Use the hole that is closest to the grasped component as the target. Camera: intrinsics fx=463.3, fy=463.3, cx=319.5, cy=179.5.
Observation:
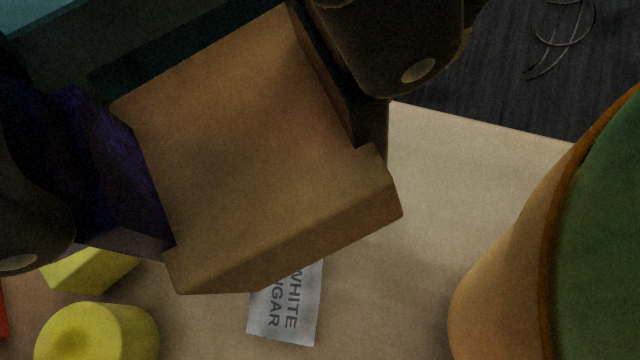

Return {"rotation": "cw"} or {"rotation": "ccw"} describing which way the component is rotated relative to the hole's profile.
{"rotation": "ccw"}
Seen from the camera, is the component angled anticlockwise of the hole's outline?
Yes
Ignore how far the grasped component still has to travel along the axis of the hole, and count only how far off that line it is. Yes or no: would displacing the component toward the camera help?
Yes
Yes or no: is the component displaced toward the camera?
No
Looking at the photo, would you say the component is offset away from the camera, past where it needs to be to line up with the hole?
Yes
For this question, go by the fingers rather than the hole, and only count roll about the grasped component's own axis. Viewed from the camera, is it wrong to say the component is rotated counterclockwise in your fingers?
No
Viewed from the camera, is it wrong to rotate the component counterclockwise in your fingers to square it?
Yes
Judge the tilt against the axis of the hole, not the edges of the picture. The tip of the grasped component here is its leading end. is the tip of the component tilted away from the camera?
no
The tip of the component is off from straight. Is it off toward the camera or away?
toward
